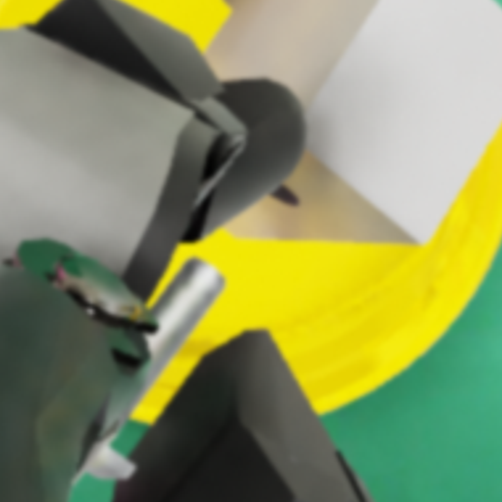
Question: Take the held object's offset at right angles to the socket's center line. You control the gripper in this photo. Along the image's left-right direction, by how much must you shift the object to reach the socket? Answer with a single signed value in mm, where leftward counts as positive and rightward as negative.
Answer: -1.0 mm
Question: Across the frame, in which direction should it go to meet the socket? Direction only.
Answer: right
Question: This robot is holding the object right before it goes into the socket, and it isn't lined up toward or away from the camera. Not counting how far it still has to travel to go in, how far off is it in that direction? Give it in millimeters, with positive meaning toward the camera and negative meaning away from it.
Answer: +4.6 mm
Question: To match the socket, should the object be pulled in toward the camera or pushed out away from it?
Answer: Pushed out
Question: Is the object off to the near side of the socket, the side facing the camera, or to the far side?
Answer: near
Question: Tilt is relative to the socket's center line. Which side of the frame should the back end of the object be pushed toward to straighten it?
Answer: Right
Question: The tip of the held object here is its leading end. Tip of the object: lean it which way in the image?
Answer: Left
